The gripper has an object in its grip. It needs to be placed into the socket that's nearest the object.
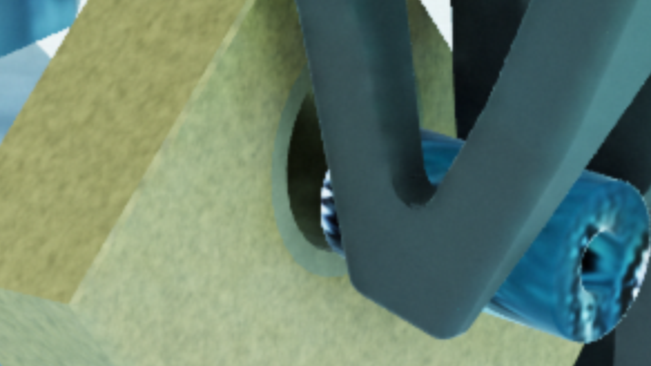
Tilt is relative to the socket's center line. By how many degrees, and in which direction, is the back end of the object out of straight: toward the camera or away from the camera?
2°, toward the camera
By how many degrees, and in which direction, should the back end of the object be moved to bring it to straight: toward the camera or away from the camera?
2°, away from the camera
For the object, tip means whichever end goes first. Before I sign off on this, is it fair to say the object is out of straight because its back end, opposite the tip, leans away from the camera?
No
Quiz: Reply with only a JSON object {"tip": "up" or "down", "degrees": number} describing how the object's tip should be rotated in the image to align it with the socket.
{"tip": "down", "degrees": 4}
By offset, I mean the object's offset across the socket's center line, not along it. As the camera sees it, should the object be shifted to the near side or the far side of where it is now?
the near side
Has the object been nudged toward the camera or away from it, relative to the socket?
Away from it
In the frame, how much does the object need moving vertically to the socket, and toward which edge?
3.5 mm, toward the top edge
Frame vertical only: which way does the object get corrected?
Toward the top
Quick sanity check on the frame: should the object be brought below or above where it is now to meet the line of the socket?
Above
